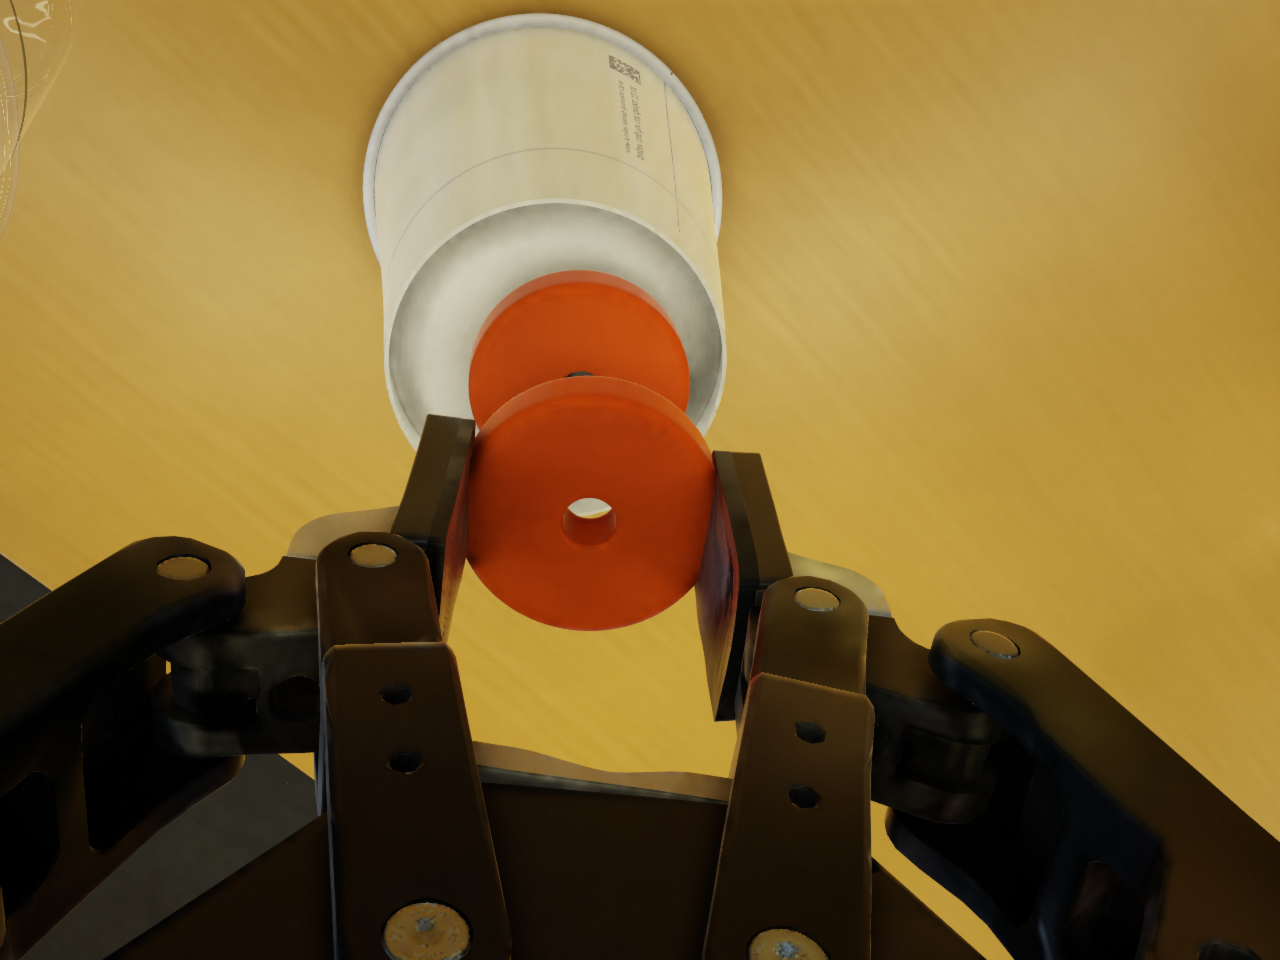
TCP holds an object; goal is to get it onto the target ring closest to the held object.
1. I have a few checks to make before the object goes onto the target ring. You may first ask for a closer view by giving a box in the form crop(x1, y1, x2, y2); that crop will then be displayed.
crop(410, 190, 880, 660)
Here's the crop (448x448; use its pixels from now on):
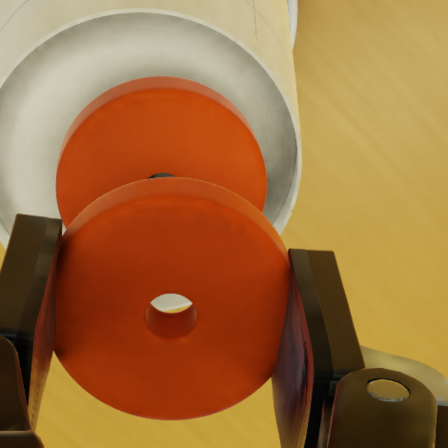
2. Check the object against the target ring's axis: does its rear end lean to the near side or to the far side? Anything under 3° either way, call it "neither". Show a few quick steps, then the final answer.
Leading end at [171, 286]
10 mm back along its center line: [171, 317]
If it were straight, that would be at [175, 318]
The difference has a component of 1.2 px to the near side
At about 5.96 px/mm, that's 1.2 / 5.96 = 0.2 mm
Its rear end leans asin(0.2 / 10) = 1° that way, so its leading end points to the far side
=> neither
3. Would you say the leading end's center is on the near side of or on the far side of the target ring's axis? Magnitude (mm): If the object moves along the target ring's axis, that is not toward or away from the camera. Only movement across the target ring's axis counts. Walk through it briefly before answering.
Leading end at [171, 286], target ring at [162, 193]
Gap along the axis ≈ 31.7 mm
Pushed straight on, it lands at [162, 203]
Its miss has a component of 10.0 px to the far side
Scale that way ≈ 5.2 px/mm
Offset = 10.0 / 5.2 = 1.9 mm
=> Far side, 1.9 mm
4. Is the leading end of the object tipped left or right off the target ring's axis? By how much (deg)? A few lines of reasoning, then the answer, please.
Leading end at [171, 286]
10 mm back along its center line: [171, 317]
If it were straight, that would be at [175, 318]
The difference has a component of 4.0 px left
At about 6.84 px/mm, that's 4.0 / 6.84 = 0.6 mm
Its rear end leans asin(0.6 / 10) = 3° that way, so its leading end points right
=> Right, 3°
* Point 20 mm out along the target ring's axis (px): [167, 242]
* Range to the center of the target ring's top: 21.5 cm
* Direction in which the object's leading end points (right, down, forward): [-0.03, -0.45, 0.89]
